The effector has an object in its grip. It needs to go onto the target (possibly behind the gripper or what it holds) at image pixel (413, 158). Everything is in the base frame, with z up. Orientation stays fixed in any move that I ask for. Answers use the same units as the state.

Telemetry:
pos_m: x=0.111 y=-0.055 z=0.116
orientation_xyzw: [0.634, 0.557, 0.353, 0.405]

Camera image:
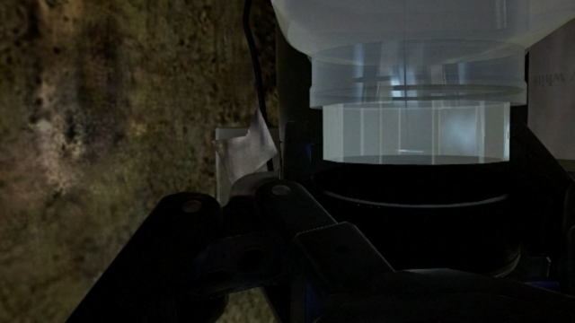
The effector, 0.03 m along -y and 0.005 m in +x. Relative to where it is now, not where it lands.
x=0.005 y=-0.030 z=0.000
